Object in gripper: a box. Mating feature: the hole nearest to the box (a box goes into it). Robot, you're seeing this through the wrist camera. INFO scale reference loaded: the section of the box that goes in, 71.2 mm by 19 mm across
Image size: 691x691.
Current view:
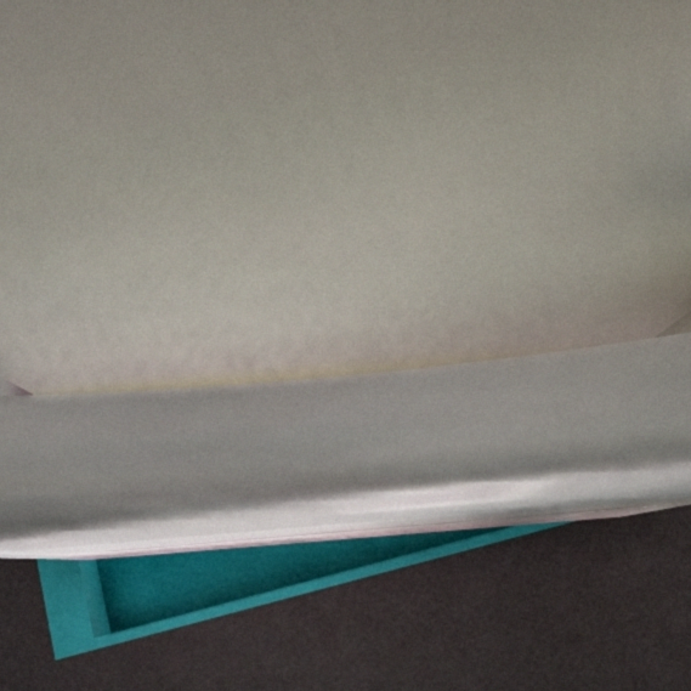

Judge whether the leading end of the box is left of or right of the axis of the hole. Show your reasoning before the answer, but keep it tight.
Leading end at (346, 467), hole at (329, 504)
Gap along the axis ≈ 7.7 mm
Pushed straight in, it lands at (344, 485)
Its miss has a component of 13.5 px right
Scale that way ≈ 7.1 px/mm
Offset = 13.5 / 7.1 = 1.9 mm
Final answer: Right
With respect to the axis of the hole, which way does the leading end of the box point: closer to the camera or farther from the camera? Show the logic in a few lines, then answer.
If it were straight, the box would be seen about 19° from end-on
It's seen about 6° from end-on
Its rear end leans 19 - 6 = 13° closer to the camera, so its leading end points farther from the camera
Final answer: Farther
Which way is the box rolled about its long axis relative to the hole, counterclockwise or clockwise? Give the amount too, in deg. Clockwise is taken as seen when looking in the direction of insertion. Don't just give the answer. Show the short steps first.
Across its leading end, its midline runs from (84, 489) to (612, 445)
Matched to the hole, that would run from (92, 537) to (602, 396)
So it's rolled about 11° clockwise
Final answer: Clockwise, 11°
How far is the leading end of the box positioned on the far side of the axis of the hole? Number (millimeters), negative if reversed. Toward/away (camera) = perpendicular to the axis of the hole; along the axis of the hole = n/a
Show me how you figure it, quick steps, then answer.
Leading end at (346, 467), hole at (329, 504)
Gap along the axis ≈ 7.7 mm
Pushed straight in, it lands at (344, 485)
Its miss has a component of 20.1 px farther from the camera
Scale that way ≈ 6.77 px/mm
Offset = 20.1 / 6.77 = 3.0 mm
Final answer: +3.0
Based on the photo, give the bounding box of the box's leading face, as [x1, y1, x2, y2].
[80, 375, 620, 559]
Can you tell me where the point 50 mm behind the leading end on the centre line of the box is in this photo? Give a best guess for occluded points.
(356, 407)
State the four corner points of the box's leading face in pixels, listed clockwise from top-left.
(80, 420), (604, 375), (620, 516), (88, 559)
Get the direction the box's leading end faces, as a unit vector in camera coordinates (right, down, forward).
[0.04, 0.10, 0.99]
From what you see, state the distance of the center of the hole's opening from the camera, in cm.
13.8 cm
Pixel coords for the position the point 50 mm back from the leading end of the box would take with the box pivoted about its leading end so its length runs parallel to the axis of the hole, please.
(362, 279)
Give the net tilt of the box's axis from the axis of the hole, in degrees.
13°
